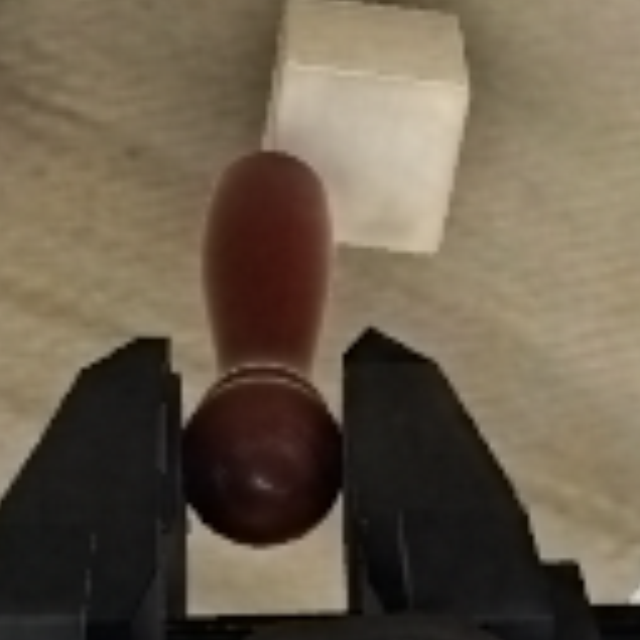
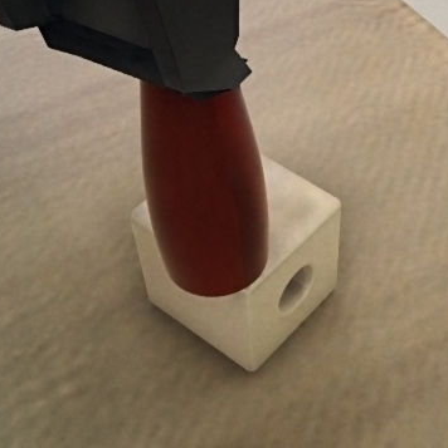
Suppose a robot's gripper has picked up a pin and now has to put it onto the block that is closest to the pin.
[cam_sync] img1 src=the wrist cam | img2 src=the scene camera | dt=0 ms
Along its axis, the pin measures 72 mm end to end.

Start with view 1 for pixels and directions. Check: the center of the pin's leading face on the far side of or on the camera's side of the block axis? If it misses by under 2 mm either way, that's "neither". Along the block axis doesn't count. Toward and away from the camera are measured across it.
Far side
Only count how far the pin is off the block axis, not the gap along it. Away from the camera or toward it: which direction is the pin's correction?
Toward the camera.
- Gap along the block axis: 2.2 mm
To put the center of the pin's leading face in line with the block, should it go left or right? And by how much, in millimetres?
14.4 mm right
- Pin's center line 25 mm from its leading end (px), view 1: [266, 286]
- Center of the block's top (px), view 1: [362, 164]
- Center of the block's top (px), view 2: [237, 204]
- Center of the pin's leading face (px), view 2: [217, 258]
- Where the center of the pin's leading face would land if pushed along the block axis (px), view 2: [217, 266]
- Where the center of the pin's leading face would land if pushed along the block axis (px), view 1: [268, 195]
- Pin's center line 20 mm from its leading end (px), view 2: [204, 176]
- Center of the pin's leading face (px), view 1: [268, 202]
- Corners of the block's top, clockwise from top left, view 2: [125, 210], [229, 131], [344, 198], [246, 291]
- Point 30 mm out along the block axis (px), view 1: [374, 273]
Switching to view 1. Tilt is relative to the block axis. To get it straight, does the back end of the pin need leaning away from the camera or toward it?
Away from the camera
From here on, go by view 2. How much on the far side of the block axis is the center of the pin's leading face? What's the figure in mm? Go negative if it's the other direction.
-14.6
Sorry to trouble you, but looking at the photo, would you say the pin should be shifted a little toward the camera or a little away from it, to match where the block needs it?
away
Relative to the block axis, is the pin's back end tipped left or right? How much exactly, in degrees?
2.8° left
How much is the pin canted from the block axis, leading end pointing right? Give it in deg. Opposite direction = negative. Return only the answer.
2.8
